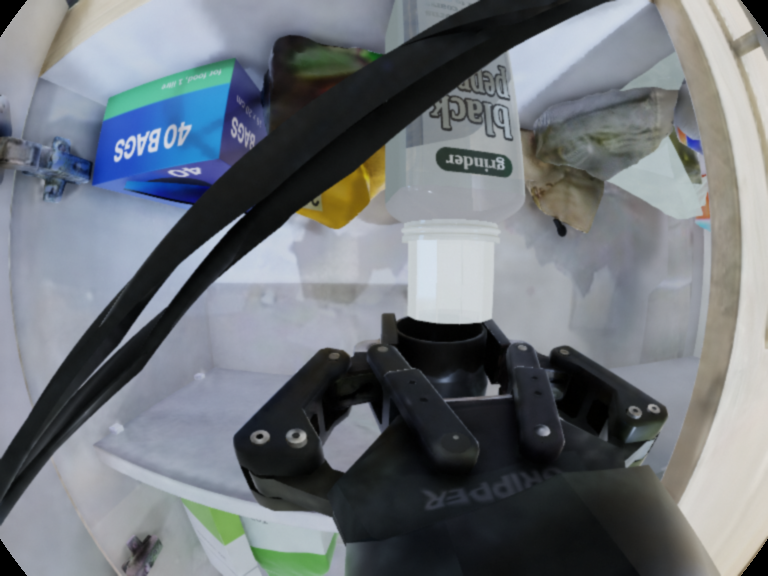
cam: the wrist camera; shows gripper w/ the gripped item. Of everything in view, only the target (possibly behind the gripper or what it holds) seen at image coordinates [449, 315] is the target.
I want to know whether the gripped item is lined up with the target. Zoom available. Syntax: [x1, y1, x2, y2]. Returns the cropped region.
[320, 250, 530, 460]
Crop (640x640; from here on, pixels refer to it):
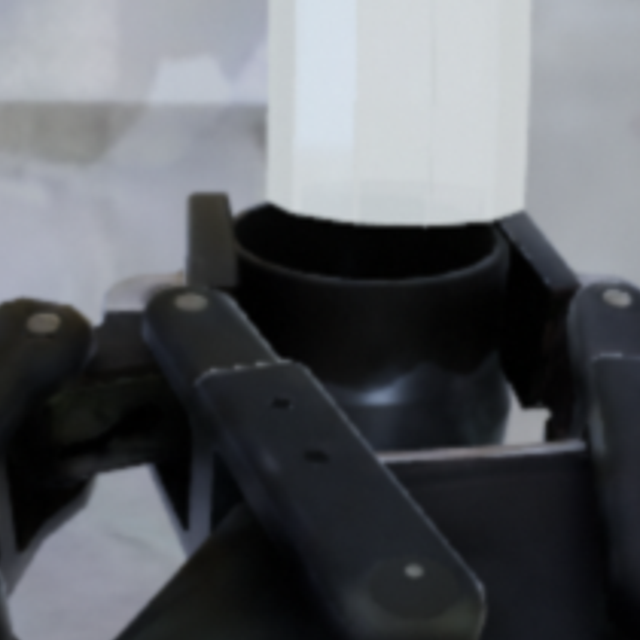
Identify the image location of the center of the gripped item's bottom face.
[365, 231]
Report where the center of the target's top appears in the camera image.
[395, 199]
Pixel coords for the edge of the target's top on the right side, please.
[523, 202]
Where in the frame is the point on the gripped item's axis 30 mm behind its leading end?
[355, 394]
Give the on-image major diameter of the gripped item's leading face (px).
289 px
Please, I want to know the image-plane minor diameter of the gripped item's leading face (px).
95 px
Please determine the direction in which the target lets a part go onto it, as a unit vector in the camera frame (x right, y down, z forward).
[0.00, -0.99, -0.10]
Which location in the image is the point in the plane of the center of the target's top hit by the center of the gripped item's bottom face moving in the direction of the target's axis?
[366, 198]
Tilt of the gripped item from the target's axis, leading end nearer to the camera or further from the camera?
Nearer
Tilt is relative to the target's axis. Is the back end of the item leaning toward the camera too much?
No
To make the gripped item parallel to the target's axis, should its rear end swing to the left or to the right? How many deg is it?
Right, 0.6 deg
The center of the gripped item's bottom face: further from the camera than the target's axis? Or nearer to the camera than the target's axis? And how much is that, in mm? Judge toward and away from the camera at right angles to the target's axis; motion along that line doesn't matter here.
Unclear from this view: somewhere between 2.0 mm nearer and 10.0 mm further. I'd look again from closer, or from another side.
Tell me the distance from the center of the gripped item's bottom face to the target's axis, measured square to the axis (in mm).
4.7 mm
